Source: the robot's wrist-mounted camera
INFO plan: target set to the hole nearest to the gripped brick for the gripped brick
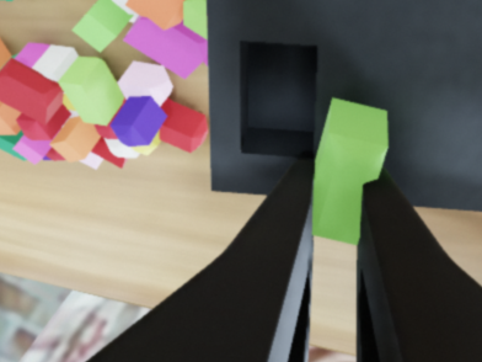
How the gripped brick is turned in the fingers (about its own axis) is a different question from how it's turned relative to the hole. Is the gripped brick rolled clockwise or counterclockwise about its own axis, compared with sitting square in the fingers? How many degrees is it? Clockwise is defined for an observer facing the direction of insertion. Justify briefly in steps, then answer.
Across its leading end, its midline runs from [319, 145] to [372, 158]
Square in the fingers, that would run from [318, 150] to [373, 153]
So it's rolled about 12° clockwise
Answer: clockwise, 12 degrees
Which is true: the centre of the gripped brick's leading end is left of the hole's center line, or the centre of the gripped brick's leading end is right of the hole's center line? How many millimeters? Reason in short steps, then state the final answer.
Leading end at [345, 152], hole at [277, 101]
Gap along the axis ≈ 2.8 mm
Pushed straight in, it lands at [346, 140]
Its miss has a component of 74.6 px right
Scale that way ≈ 6.85 px/mm
Offset = 74.6 / 6.85 = 10.9 mm
Answer: right, 10.9 mm
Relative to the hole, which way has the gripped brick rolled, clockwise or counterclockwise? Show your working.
Across its leading end, its midline runs from [319, 145] to [372, 158]
Matched to the hole, that would run from [318, 150] to [373, 154]
So it's rolled about 11° clockwise
Answer: clockwise
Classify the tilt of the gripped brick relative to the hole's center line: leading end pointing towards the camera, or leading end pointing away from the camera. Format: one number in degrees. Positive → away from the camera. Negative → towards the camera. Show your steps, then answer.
If it were straight, the gripped brick would be seen about 36° from end-on
It's seen about 32° from end-on
Its back end leans 36 - 32 = 4° towards the camera, so its leading end points away from the camera
Answer: +4
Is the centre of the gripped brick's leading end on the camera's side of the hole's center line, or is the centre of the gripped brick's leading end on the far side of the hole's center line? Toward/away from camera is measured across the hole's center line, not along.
far side
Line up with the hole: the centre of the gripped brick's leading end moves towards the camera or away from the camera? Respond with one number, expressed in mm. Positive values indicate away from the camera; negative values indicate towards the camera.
-4.9
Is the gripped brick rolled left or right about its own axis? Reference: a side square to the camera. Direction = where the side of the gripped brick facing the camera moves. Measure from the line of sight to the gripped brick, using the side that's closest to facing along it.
right
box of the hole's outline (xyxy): [239, 40, 317, 158]
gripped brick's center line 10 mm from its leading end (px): [343, 192]
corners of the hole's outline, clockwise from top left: [239, 40], [317, 46], [312, 158], [240, 153]
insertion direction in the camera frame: [0.05, -0.42, 0.90]
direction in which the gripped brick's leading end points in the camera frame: [0.04, -0.36, 0.93]
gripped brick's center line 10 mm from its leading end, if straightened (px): [342, 196]
